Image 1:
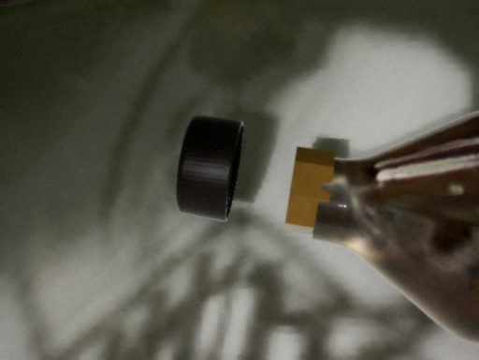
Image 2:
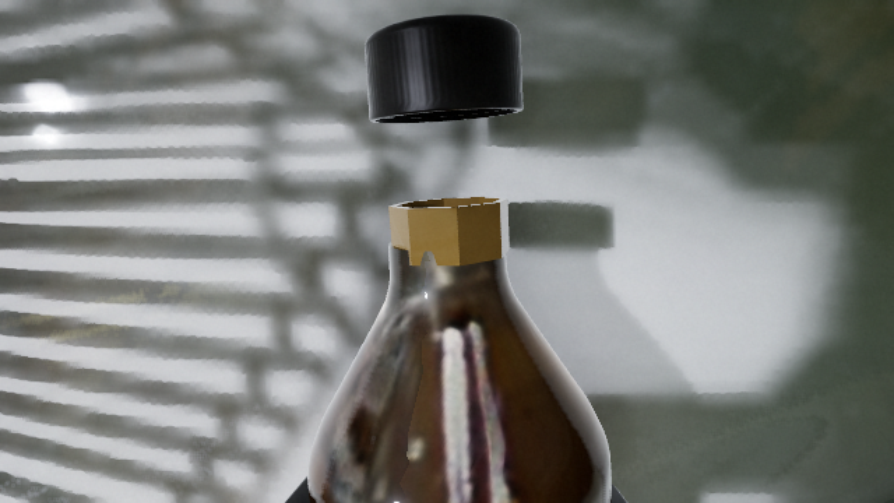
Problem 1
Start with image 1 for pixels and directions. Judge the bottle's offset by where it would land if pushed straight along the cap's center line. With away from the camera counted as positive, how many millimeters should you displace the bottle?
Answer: -2.5 mm
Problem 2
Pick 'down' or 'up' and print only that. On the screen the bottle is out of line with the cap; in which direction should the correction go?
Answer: up
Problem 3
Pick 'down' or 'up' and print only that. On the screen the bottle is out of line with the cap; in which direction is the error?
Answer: down
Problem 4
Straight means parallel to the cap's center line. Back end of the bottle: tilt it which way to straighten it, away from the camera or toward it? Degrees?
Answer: Away from the camera, 2°
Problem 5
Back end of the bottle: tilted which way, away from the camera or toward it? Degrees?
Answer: Toward the camera, 2°
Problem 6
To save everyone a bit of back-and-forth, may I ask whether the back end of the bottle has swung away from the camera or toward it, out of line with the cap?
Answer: Toward
